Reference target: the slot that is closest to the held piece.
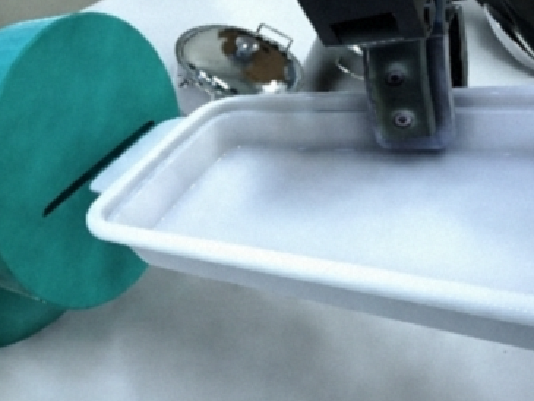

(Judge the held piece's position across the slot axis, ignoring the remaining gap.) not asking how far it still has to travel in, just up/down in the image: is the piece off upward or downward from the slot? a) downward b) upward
b

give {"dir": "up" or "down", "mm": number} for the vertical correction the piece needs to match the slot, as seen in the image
{"dir": "down", "mm": 4.4}

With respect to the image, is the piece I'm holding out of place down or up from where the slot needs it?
up

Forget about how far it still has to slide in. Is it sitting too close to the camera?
Yes

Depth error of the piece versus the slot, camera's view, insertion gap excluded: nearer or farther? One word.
nearer
